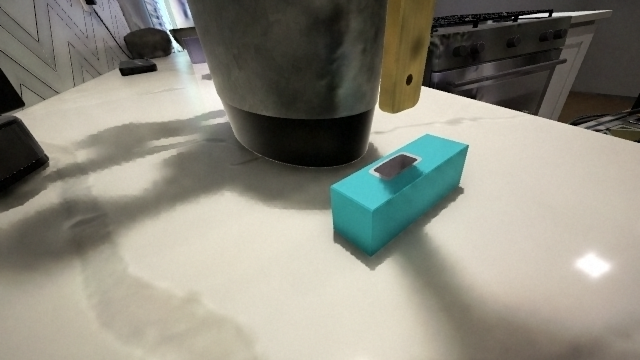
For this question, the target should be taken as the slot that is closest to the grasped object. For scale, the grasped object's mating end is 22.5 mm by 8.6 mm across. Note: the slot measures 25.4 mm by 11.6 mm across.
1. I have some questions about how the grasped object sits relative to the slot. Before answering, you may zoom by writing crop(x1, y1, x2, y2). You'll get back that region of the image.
crop(230, 0, 460, 230)
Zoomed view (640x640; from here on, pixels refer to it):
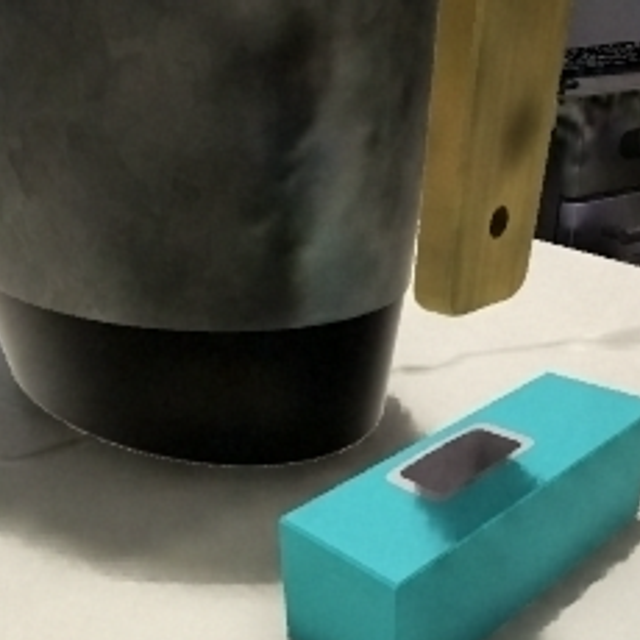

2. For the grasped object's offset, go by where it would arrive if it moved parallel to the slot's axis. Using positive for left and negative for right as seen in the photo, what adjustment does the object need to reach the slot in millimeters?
-1.0 mm

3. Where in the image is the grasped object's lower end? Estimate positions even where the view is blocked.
(466, 305)

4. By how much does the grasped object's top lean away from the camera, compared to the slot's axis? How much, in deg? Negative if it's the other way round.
2

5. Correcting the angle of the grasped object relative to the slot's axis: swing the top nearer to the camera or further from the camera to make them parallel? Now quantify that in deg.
nearer, 2°

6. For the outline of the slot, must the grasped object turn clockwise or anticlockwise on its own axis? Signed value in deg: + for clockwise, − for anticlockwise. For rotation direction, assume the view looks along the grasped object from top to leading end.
0

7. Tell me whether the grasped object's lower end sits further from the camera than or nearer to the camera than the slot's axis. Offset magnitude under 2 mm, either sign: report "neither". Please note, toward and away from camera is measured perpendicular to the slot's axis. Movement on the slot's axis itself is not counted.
neither

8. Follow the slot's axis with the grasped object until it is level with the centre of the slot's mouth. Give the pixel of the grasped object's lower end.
(454, 455)

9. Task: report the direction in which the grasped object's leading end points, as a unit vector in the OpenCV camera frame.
[0.04, 0.85, 0.52]

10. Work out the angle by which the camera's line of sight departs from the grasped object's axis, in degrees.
74°

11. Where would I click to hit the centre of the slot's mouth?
(460, 458)

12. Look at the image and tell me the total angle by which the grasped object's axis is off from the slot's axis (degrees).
3°
